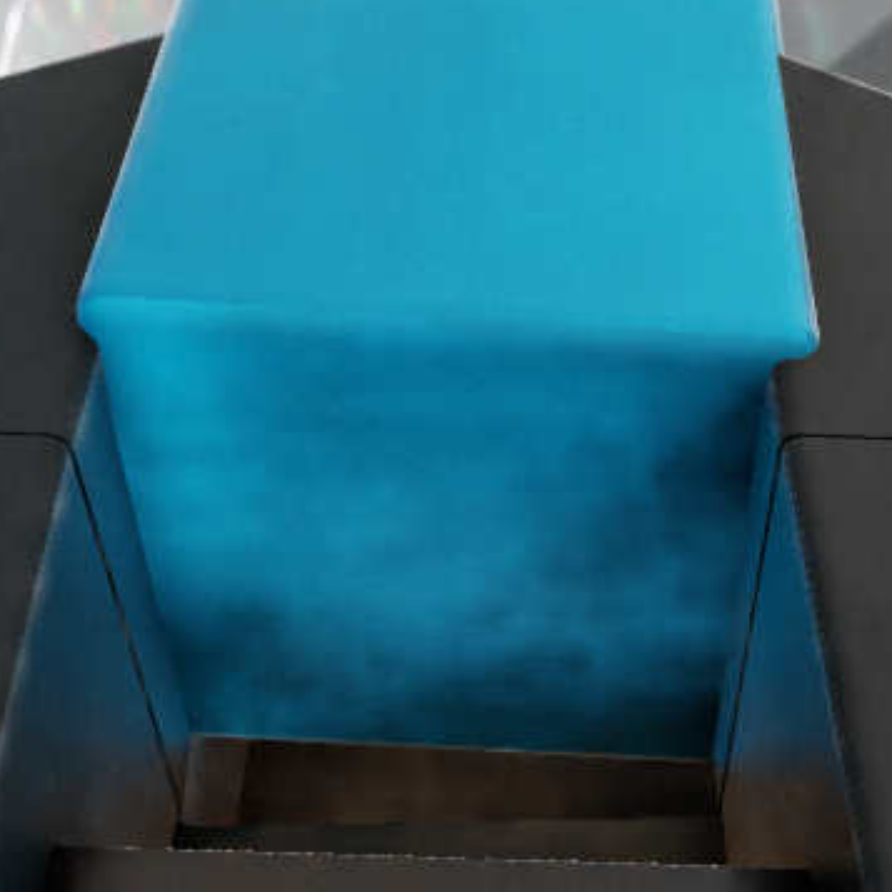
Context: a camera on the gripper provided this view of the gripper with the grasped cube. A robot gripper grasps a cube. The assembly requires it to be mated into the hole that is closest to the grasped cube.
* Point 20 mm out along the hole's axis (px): (475, 323)
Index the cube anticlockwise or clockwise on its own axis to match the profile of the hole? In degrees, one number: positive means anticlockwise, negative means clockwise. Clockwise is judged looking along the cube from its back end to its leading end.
+1
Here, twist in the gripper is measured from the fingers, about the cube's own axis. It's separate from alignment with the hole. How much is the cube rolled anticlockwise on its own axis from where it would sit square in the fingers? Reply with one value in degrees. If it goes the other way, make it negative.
-3
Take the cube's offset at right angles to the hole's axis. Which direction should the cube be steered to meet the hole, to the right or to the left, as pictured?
It should be steered to the right.
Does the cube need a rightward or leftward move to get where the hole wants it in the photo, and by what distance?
Rightward, 2.2 mm
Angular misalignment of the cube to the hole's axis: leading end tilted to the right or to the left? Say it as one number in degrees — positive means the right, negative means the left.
-6
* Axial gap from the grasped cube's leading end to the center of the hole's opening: 3.7 mm
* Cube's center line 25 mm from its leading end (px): (475, 187)
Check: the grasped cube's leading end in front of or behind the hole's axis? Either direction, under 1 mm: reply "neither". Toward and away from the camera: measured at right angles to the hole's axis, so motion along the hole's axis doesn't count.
neither
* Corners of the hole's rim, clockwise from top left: (251, 386), (749, 384), (797, 829), (167, 824)
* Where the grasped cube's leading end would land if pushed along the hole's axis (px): (452, 575)
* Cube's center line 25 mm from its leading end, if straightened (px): (420, 181)
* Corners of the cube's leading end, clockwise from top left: (227, 329), (703, 368), (725, 787), (131, 739)
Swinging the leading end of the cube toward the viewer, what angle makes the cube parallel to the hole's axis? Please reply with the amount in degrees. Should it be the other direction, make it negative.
+1
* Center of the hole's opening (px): (490, 580)
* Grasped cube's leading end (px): (449, 533)
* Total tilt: 6°
